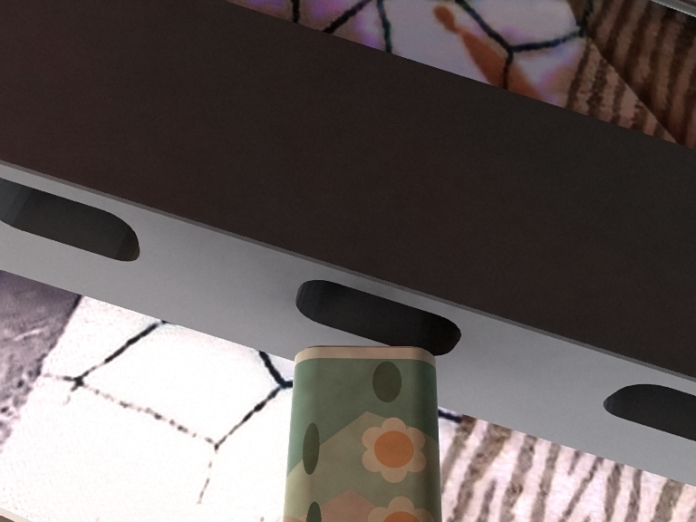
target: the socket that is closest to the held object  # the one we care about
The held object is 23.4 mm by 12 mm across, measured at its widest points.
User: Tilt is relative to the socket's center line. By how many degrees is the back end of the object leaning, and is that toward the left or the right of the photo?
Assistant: 12.8°, toward the right.
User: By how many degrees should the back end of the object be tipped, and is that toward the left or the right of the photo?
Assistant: 12.8°, toward the left.
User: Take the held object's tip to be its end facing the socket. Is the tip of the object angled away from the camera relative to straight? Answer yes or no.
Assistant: yes
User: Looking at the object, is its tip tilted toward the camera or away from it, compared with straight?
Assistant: away
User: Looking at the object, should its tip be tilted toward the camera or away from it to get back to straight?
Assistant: toward
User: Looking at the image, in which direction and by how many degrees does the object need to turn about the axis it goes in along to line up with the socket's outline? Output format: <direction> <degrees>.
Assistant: clockwise 11.6
